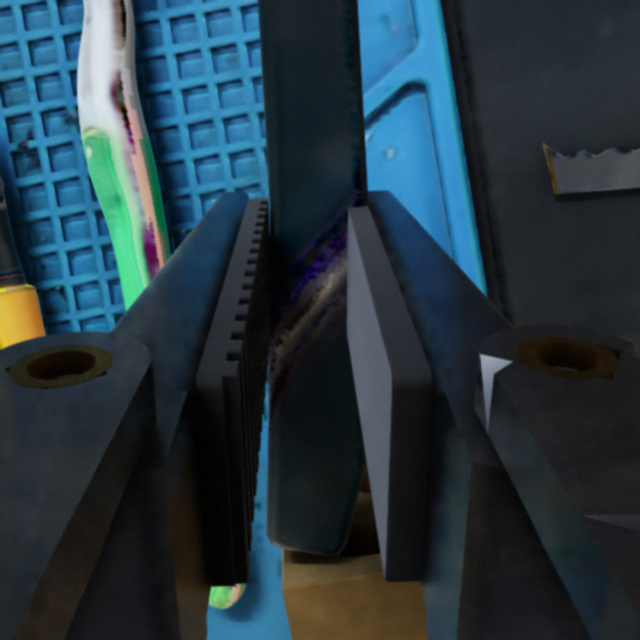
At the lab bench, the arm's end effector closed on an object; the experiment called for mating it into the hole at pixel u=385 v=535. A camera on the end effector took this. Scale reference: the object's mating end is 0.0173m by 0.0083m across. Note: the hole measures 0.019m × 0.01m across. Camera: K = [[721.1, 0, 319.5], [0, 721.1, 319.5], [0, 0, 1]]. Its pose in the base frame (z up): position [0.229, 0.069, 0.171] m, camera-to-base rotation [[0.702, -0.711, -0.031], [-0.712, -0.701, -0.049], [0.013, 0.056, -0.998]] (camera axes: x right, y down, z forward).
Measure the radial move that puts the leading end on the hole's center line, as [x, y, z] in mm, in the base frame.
[11.2, -7.1, -3.0]
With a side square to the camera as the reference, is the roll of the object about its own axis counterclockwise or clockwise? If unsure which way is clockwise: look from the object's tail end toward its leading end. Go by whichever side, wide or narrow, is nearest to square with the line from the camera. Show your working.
Across its leading end, its midline runs from [285, 545] to [344, 545]
Square to the camera, that would run from [285, 546] to [344, 544]
So it's rolled about 2° clockwise
Answer: Clockwise
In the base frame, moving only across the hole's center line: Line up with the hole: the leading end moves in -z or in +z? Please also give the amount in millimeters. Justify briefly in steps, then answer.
Move right ≈ 13.3 mm, along [0.81, -0.59, 0.00]
Move away from the camera ≈ 3.1 mm, along [0.18, 0.24, -0.95]
z: 13.3 × 0.0 + 3.1 × -0.95 = -2.9 mm
Answer: 2.9 mm -z
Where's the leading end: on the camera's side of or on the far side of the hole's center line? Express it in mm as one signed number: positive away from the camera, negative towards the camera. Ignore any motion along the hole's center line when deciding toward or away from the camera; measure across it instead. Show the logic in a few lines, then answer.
Leading end at [314, 545], hole at [385, 535]
Gap along the axis ≈ 2.6 mm
Pushed straight in, it lands at [317, 557]
Its miss has a component of 10.6 px towards the camera
Scale that way ≈ 3.47 px/mm
Offset = 10.6 / 3.47 = 3.1 mm
Answer: -3.1
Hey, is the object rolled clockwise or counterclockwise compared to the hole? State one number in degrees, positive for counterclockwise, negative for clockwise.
-3
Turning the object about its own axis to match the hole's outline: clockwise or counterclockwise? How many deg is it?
3° counterclockwise
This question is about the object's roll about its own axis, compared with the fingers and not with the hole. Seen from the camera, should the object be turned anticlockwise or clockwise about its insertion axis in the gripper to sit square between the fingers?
Anticlockwise
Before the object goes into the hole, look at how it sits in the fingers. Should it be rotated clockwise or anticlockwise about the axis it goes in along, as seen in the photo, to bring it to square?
It should be rotated anticlockwise.
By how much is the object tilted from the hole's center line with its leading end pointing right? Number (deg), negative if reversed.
-8
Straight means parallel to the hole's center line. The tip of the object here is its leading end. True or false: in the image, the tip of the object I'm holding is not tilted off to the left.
False
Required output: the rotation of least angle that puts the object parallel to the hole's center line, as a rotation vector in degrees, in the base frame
[-1, -2, 7]
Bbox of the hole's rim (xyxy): [334, 515, 436, 557]
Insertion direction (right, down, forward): [0.15, 0.92, 0.36]
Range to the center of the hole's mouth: 14.3 cm
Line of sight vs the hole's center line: 52°
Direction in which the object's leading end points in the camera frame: [0.01, 0.94, 0.35]
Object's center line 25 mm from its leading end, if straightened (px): [293, 427]
